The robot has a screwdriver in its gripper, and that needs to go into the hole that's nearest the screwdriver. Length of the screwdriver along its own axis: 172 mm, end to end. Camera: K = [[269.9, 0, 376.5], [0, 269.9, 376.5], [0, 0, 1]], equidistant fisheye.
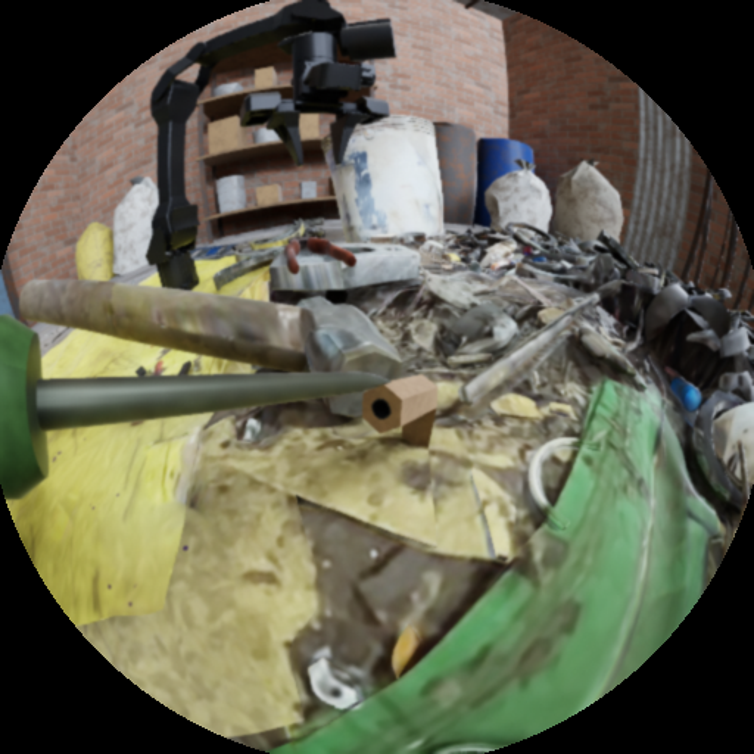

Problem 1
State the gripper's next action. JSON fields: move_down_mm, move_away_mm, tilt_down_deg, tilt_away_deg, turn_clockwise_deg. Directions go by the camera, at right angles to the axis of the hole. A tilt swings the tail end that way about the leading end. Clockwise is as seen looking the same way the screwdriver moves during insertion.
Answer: {"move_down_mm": 7.9, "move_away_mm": 8.0, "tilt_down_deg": 2, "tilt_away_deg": 8, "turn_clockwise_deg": 0}
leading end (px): (384, 380)
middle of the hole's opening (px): (381, 409)
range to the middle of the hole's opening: 8.4 cm
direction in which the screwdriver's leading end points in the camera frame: [0.45, -0.02, 0.89]
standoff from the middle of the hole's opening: 6.1 mm
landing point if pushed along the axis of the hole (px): (395, 377)
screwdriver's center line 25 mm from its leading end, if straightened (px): (319, 392)
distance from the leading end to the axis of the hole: 11.3 mm
